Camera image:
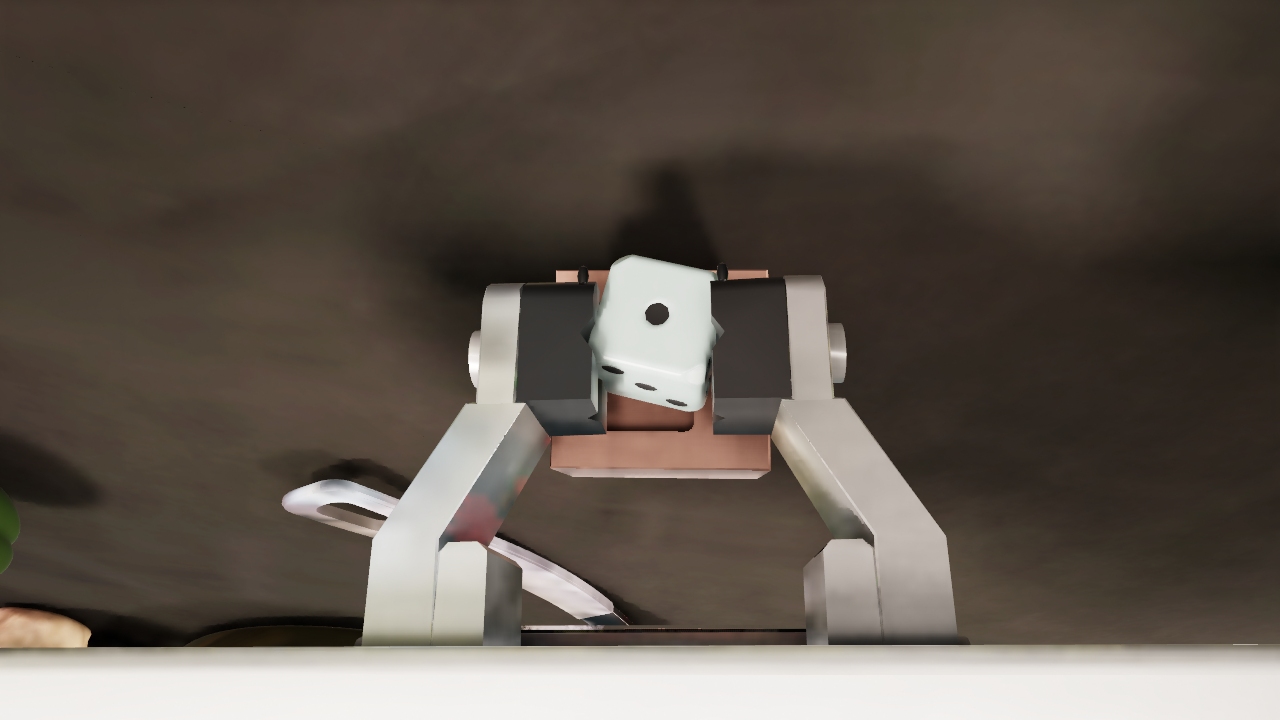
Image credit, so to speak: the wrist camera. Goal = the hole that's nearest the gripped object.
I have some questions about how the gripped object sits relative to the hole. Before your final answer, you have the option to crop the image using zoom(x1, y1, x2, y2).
zoom(540, 230, 830, 520)
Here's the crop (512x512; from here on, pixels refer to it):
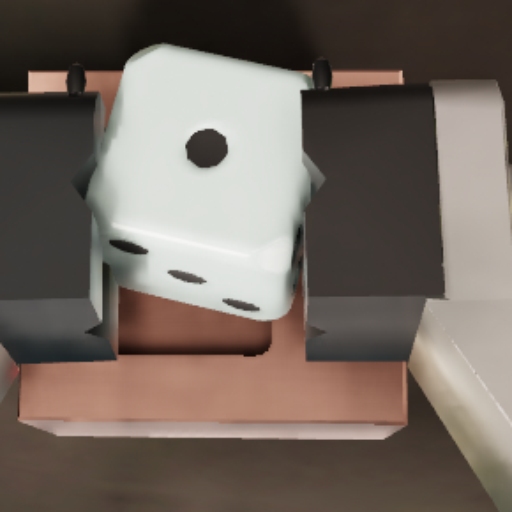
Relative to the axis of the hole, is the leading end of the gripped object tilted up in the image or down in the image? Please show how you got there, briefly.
Leading end at (216, 219)
10 mm back along its center line: (210, 175)
If it were straight, that would be at (212, 195)
The difference has a component of 19.6 px up in the image
At about 12.76 px/mm, that's 19.6 / 12.76 = 1.5 mm
Its back end leans asin(1.5 / 10) = 9° that way, so its leading end points down in the image
So: down
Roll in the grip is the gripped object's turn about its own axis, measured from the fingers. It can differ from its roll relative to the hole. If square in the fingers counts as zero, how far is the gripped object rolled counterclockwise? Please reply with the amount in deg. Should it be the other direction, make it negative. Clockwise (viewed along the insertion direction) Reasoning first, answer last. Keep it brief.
Across its leading end, its midline runs from (125, 198) to (309, 241)
Square in the fingers, that would run from (122, 222) to (312, 217)
So it's rolled about 15° clockwise
So: -15
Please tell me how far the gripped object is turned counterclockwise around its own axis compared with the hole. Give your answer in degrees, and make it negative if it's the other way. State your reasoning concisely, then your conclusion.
Across its leading end, its midline runs from (125, 198) to (309, 241)
Matched to the hole, that would run from (122, 219) to (312, 219)
So it's rolled about 14° clockwise
So: -14
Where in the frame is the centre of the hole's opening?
(179, 262)
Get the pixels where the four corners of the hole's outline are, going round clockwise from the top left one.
(89, 171), (272, 172), (271, 355), (84, 354)
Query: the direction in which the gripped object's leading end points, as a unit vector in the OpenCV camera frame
[0.07, 0.33, 0.94]
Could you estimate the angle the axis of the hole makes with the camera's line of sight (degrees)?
10 degrees
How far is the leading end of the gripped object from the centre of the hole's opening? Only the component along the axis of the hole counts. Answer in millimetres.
Can't tell exactly when looking along the axis: roughly 7 to 21 mm. A side view would help.
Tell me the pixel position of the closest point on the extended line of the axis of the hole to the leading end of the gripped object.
(172, 242)
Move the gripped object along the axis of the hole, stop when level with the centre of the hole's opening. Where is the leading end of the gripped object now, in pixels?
(220, 241)
